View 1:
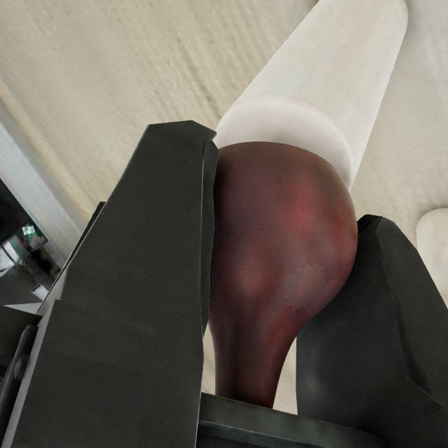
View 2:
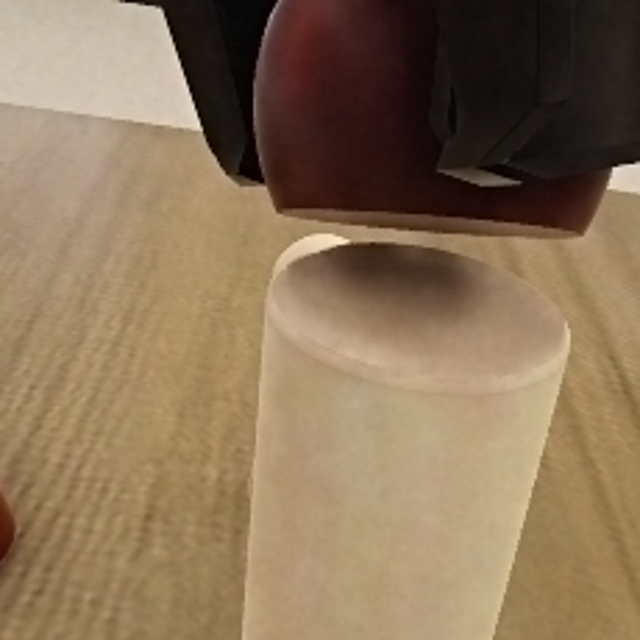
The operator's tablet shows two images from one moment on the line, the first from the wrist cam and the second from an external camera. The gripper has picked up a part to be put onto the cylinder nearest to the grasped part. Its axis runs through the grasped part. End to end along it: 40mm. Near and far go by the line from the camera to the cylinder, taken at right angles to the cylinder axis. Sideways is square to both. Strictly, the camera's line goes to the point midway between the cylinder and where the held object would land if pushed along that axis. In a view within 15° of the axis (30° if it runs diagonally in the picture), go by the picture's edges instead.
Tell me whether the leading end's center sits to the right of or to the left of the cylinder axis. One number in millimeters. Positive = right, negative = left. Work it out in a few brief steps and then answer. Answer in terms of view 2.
Leading end at [430, 225], cylinder at [422, 299]
Gap along the axis ≈ 7.3 mm
Pushed straight on, it lands at [418, 298]
Its miss has a component of 4.4 px left
Scale that way ≈ 10.53 px/mm
Offset = 4.4 / 10.53 = 0.4 mm
Answer: -0.4
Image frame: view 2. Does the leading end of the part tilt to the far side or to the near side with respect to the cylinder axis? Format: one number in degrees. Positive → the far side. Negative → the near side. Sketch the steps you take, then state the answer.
If it were straight, the part would be seen about 70° from end-on
It's seen about 93° from end-on
Its tail end leans 93 - 70 = 23° to the far side, so its leading end points to the near side
Answer: -23
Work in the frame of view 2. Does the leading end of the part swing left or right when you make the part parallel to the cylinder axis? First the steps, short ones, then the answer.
Leading end at [430, 225]
10 mm back along its center line: [438, 109]
If it were straight, that would be at [449, 112]
The difference has a component of 11.4 px left
At about 11.52 px/mm, that's 11.4 / 11.52 = 1.0 mm
Its tail end leans asin(1.0 / 10) = 6° that way, so its leading end points right
Answer: left
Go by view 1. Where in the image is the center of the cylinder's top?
[278, 167]
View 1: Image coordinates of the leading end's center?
[268, 188]
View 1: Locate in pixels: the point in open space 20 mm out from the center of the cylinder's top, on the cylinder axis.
[242, 232]
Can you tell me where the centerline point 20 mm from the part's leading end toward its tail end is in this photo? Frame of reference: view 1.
[256, 289]
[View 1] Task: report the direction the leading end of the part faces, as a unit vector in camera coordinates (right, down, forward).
[0.12, -0.84, 0.53]
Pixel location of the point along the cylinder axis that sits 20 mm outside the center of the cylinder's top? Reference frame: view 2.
[459, 79]
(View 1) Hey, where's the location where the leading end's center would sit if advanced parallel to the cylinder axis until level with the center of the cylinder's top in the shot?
[280, 166]
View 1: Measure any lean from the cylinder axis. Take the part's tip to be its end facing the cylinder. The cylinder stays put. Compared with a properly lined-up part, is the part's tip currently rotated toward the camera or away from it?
The tip is rotated 14° toward the camera.
